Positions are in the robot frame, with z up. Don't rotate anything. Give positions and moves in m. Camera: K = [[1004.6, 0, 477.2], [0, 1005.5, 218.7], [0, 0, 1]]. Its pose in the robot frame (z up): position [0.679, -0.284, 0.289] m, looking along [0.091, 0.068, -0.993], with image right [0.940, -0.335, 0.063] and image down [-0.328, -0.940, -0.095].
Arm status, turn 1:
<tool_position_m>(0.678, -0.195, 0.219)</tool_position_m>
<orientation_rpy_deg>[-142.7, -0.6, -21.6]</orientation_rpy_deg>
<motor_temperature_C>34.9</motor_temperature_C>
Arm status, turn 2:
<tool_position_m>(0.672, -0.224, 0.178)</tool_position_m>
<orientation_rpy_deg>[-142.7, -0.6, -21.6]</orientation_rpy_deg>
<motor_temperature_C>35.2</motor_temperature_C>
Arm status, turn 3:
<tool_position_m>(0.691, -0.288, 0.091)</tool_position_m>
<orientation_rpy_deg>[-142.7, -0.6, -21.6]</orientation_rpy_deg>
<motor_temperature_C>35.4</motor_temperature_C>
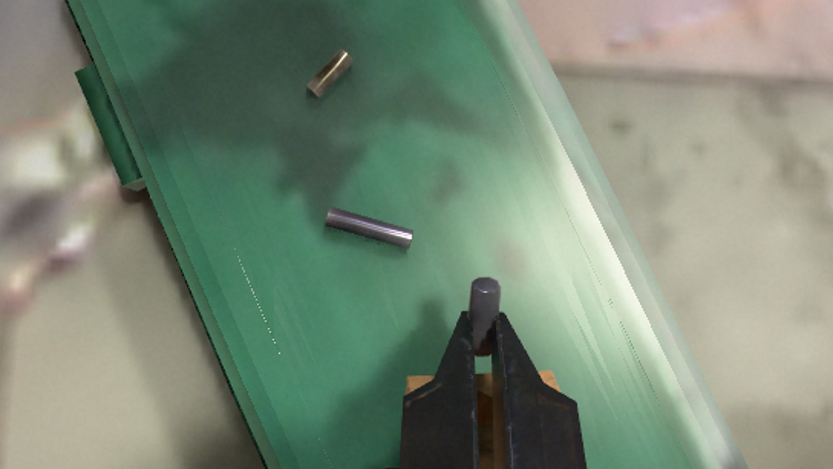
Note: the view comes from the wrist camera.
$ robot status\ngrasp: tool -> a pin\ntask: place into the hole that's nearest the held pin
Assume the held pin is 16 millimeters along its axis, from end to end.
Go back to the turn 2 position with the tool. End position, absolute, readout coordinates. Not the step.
(0.672, -0.224, 0.178)
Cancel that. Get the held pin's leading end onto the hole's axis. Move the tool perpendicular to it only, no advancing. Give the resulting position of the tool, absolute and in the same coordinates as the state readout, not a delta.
(0.689, -0.292, 0.098)
